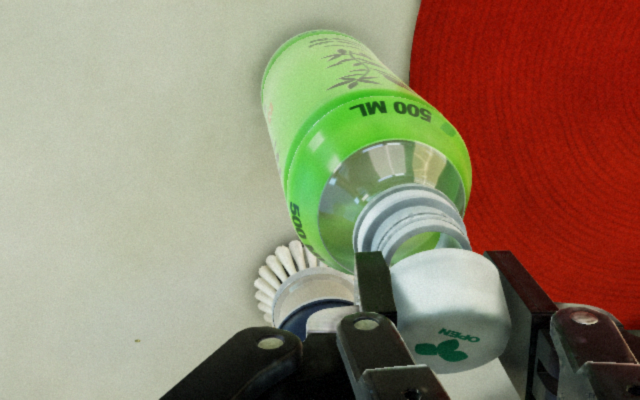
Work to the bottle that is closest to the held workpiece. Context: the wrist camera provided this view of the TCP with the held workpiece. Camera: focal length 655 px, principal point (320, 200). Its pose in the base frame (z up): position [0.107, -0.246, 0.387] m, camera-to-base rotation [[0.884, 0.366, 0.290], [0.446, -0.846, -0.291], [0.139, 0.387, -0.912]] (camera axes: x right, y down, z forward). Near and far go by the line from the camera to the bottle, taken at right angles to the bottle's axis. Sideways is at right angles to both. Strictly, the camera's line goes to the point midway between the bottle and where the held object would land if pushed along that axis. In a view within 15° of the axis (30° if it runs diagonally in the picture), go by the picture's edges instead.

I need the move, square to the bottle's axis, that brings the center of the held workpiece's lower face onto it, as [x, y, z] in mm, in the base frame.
[1.7, -1.2, 0.0]
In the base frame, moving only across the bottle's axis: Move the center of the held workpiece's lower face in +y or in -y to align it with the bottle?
-y
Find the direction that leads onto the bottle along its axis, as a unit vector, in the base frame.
[0.00, 0.00, -1.00]
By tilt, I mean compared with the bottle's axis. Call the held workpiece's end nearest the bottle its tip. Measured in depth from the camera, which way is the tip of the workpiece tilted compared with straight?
Toward the camera
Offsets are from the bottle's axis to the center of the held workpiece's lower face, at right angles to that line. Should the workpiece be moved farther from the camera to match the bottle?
Yes
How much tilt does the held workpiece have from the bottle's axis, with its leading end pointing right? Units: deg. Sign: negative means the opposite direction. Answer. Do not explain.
17
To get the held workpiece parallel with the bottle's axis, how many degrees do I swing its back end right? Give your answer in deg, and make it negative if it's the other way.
17
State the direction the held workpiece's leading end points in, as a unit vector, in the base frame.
[-0.09, 0.40, -0.91]
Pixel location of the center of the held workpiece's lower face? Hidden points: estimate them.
(438, 284)
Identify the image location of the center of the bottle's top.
(427, 267)
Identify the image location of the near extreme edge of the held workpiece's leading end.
(412, 252)
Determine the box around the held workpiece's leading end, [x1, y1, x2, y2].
[377, 245, 499, 317]
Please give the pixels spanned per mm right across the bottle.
3.8
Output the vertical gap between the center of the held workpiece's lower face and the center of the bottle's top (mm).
12 mm
